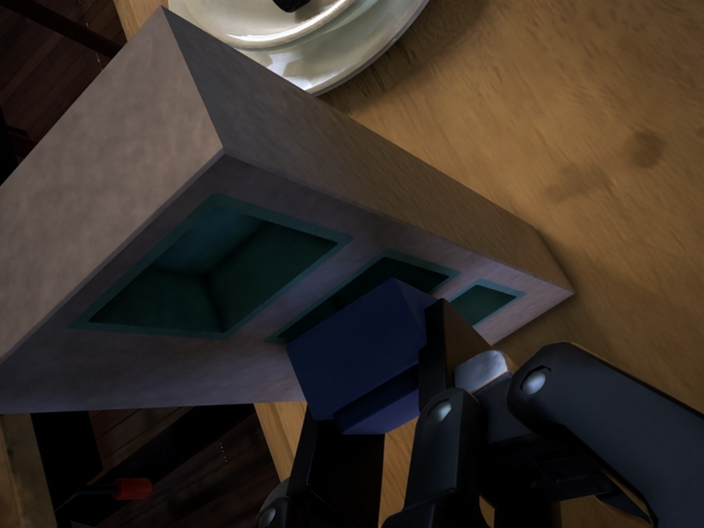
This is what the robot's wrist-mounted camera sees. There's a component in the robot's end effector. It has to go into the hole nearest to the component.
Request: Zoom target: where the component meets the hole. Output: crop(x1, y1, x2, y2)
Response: crop(220, 130, 570, 480)
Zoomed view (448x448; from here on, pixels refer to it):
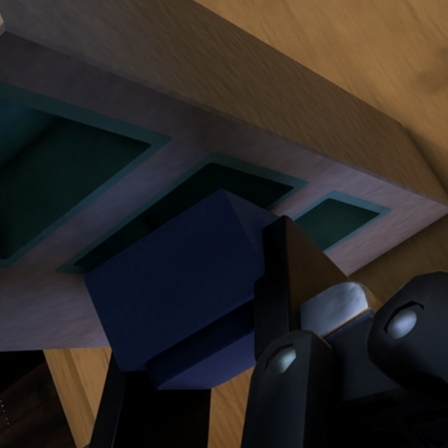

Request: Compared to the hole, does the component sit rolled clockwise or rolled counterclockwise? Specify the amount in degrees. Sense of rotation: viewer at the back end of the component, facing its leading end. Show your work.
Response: Across its leading end, its midline runs from [123, 285] to [255, 203]
Matched to the hole, that would run from [128, 286] to [251, 201]
So it's rolled about 7° clockwise
=> Clockwise, 7°

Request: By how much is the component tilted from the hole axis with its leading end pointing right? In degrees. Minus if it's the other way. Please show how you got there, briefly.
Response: Leading end at [187, 245]
20 mm back along its center line: [231, 338]
If it were straight, that would be at [233, 338]
The difference has a component of 1.4 px left
At about 5.44 px/mm, that's 1.4 / 5.44 = 0.3 mm
Its back end leans asin(0.3 / 20) = 1° that way, so its leading end points right
=> 1

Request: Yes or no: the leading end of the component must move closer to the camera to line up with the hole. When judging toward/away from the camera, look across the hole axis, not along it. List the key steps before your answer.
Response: Leading end at [187, 245], hole at [188, 224]
Gap along the axis ≈ 1.4 mm
Pushed straight in, it lands at [184, 239]
Its miss has a component of 11.4 px farther from the camera
Scale that way ≈ 1.8 px/mm
Offset = 11.4 / 1.8 = 6.3 mm
=> Yes

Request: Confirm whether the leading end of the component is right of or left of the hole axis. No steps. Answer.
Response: Left

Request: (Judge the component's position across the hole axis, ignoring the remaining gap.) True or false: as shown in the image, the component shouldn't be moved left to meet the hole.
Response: True

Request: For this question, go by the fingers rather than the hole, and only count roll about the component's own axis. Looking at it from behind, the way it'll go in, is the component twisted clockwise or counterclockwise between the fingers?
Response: clockwise

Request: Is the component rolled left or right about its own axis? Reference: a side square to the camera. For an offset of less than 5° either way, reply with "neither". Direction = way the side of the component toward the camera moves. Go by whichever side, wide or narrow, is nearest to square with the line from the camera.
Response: Left
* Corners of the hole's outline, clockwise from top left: [71, 265], [210, 161], [295, 187], [171, 273]
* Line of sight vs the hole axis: 70°
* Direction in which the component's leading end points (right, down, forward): [-0.39, -0.82, 0.41]
